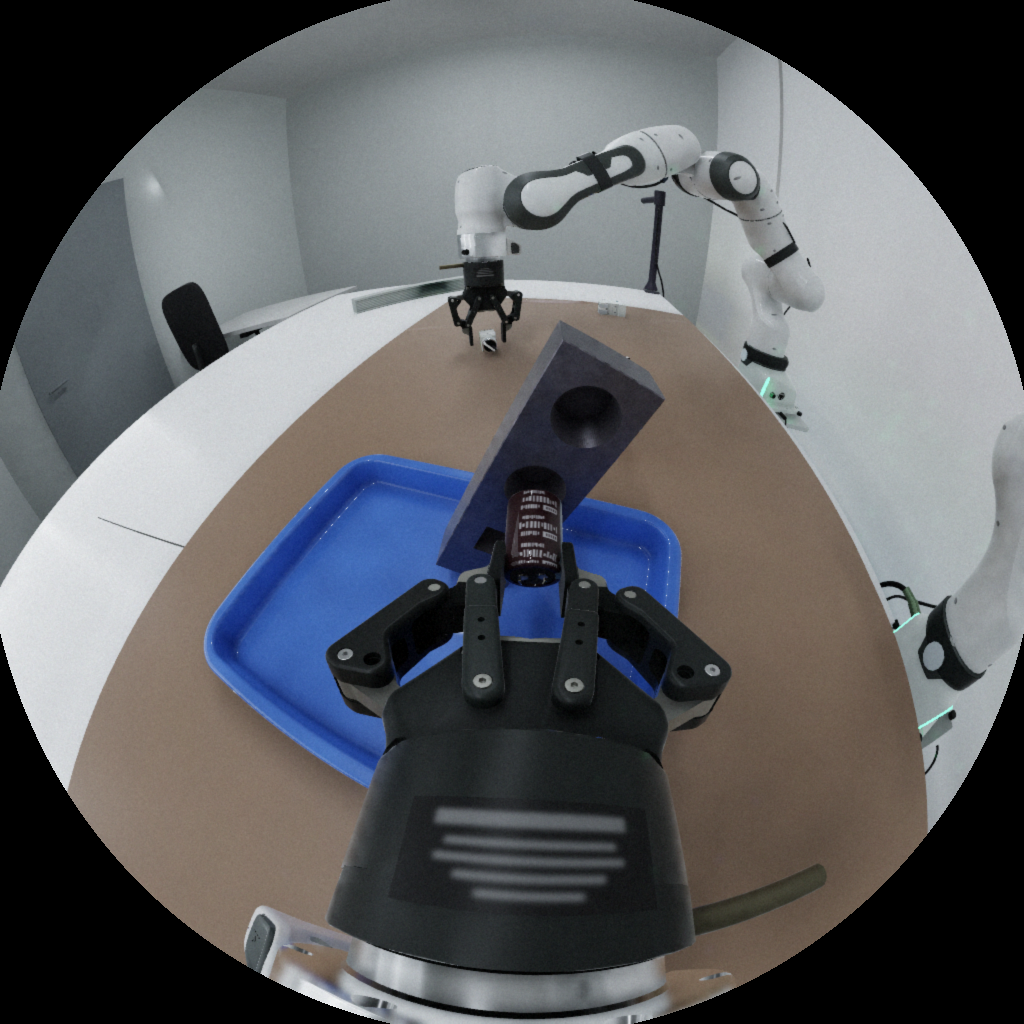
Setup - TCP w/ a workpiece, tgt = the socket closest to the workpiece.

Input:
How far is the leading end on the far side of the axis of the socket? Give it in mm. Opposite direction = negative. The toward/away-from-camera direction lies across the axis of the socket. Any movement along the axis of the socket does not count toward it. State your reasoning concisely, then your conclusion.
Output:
Leading end at (534, 504), socket at (535, 490)
Gap along the axis ≈ 6.4 mm
Pushed straight in, it lands at (535, 496)
Its miss has a component of 5.7 px away from the camera
Scale that way ≈ 1.33 px/mm
Offset = 5.7 / 1.33 = 4.3 mm
Answer: 4.3
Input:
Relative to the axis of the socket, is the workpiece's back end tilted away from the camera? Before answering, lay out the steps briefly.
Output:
Leading end at (534, 504)
30 mm back along its center line: (533, 552)
If it were straight, that would be at (532, 545)
The difference has a component of 7.9 px away from the camera
At about 1.27 px/mm, that's 7.9 / 1.27 = 6.2 mm
Its back end leans asin(6.2 / 30) = 12° that way, so its leading end points towards the camera
Answer: Yes
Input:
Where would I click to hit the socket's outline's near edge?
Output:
(536, 465)
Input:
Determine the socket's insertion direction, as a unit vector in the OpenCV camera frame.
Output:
[0.08, -0.70, 0.71]
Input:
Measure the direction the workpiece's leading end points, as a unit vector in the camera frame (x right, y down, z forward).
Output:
[0.06, -0.83, 0.55]
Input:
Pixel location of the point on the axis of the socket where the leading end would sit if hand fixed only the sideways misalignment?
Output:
(534, 498)
